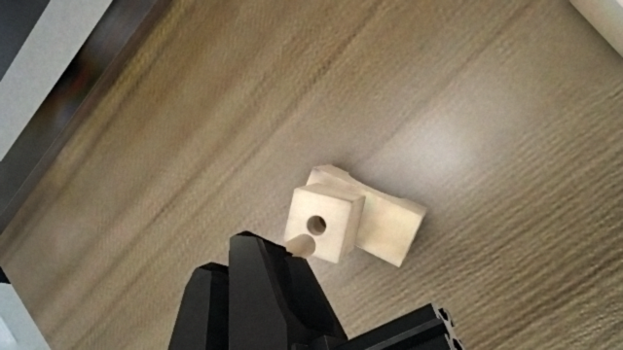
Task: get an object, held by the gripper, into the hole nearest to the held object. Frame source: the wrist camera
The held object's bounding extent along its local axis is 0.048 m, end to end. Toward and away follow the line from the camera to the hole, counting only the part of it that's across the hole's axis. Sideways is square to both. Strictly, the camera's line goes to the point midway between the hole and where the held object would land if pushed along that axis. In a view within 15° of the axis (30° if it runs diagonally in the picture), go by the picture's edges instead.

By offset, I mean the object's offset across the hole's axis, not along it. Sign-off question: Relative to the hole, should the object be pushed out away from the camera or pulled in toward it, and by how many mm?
Out away from the camera, 3.6 mm
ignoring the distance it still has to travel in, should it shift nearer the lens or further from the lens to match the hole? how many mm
further from the lens, 3.6 mm
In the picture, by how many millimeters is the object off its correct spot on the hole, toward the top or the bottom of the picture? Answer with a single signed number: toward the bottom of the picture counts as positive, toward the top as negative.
+4.8 mm
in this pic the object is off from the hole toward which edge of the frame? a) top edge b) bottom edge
b
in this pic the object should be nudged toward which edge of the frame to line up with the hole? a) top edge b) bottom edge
a
